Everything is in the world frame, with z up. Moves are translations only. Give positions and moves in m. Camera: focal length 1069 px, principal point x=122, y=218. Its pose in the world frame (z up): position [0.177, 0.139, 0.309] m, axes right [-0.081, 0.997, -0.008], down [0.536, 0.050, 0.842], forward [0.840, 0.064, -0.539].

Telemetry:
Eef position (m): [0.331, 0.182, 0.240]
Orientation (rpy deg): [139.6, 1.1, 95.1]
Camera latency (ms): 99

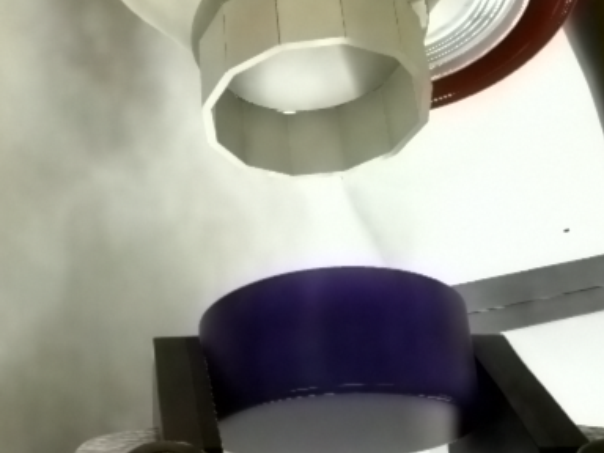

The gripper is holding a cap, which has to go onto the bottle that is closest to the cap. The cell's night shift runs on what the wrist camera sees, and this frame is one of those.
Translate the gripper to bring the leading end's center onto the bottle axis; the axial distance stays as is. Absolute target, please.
[0.319, 0.180, 0.240]
